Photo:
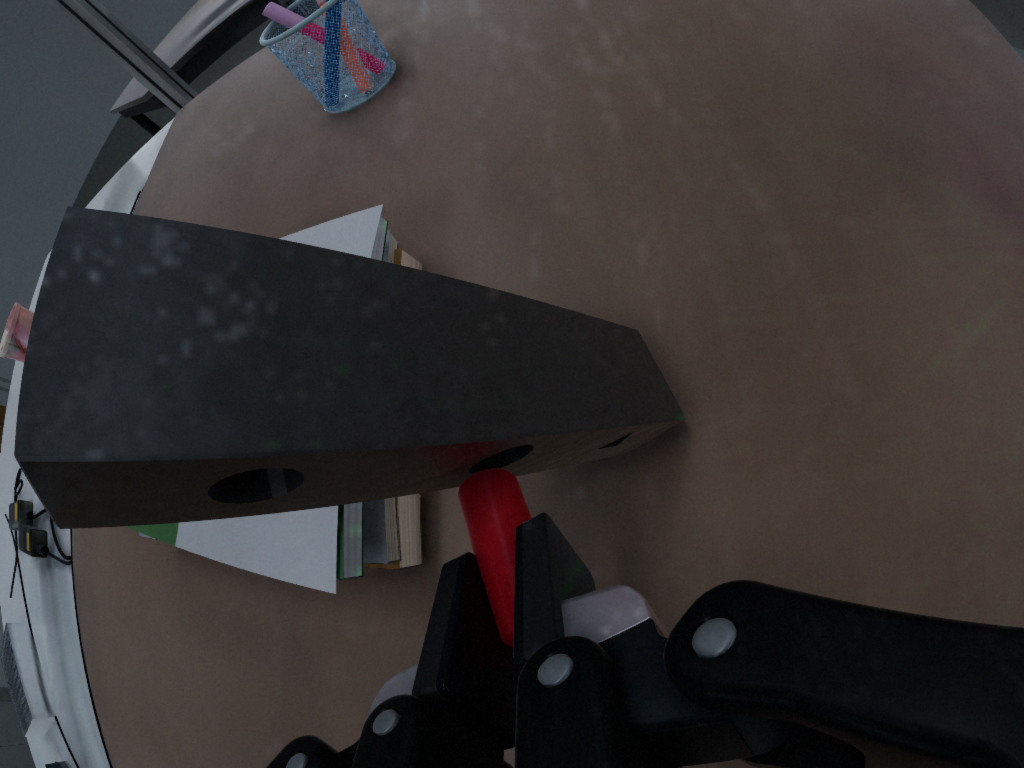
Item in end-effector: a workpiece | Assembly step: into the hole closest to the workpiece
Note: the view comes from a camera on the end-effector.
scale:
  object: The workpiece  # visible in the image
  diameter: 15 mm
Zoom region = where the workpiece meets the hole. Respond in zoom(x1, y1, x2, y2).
zoom(380, 390, 580, 590)
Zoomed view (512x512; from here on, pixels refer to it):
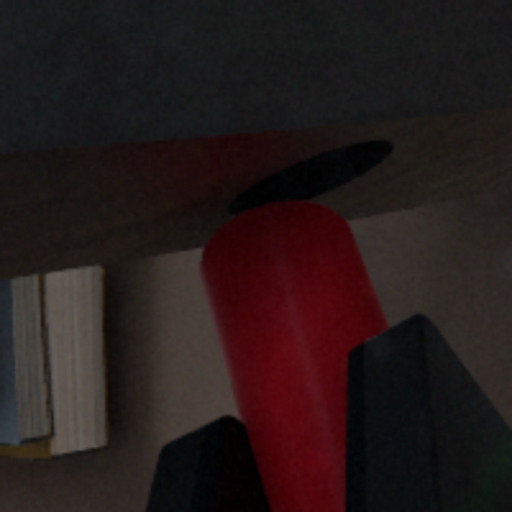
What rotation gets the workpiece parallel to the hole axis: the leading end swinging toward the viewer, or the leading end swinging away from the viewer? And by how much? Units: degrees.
24° toward
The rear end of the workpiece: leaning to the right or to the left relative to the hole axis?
left
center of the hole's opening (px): (311, 179)
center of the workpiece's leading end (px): (271, 243)
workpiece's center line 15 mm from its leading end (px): (315, 375)
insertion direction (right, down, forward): [-0.37, -0.86, 0.36]
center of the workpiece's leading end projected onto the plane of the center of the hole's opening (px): (255, 201)
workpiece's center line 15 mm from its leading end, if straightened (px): (329, 388)
